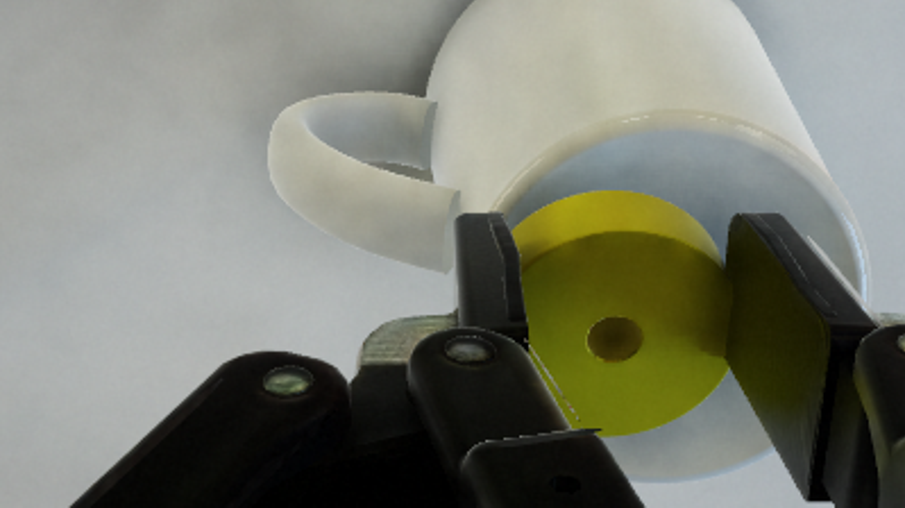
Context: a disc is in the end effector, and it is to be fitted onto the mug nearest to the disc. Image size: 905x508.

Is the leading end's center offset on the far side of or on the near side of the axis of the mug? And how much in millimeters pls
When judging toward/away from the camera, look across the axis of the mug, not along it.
Near side, 9.7 mm
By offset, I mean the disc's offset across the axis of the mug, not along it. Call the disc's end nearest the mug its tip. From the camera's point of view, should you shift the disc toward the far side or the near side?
The far side
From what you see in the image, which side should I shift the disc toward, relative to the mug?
The right
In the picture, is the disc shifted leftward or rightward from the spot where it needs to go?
It's shifted leftward.
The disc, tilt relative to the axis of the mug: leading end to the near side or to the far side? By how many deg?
Near side, 11°
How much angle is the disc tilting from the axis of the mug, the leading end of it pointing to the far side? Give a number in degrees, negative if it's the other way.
-11
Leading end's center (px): (602, 293)
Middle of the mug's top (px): (665, 305)
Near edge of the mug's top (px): (619, 154)
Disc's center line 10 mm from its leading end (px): (613, 335)
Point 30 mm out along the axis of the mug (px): (701, 402)
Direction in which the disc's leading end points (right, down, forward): [-0.03, -0.45, 0.89]
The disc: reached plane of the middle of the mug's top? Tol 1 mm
No
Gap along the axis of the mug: 10.0 mm
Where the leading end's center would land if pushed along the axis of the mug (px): (595, 266)
